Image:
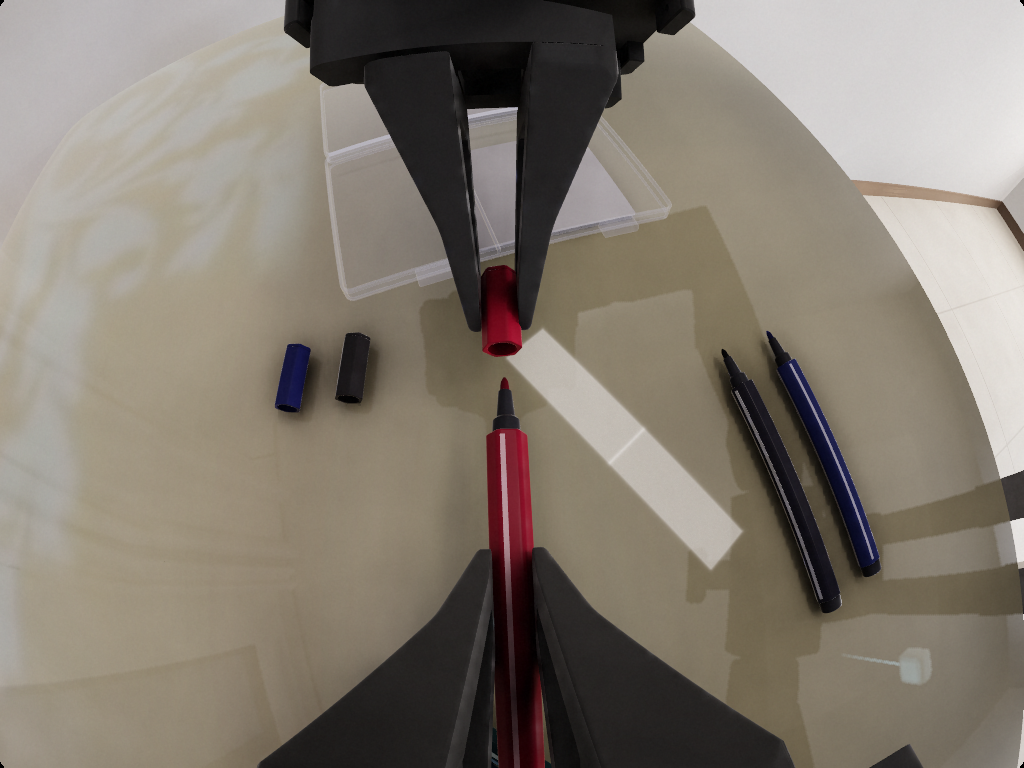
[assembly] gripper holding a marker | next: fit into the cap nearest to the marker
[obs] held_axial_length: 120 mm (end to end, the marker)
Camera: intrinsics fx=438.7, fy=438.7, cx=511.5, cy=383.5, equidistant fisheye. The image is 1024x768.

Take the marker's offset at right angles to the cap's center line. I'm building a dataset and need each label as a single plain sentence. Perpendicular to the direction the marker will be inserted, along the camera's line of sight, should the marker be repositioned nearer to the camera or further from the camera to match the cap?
It should be repositioned nearer to the camera.
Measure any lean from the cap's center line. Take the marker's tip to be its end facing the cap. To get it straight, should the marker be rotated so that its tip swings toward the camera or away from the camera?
Toward the camera
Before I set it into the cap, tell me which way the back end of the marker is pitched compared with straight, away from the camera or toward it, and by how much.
Toward the camera by 6°
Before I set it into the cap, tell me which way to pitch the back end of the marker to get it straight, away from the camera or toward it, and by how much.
Away from the camera by 6°
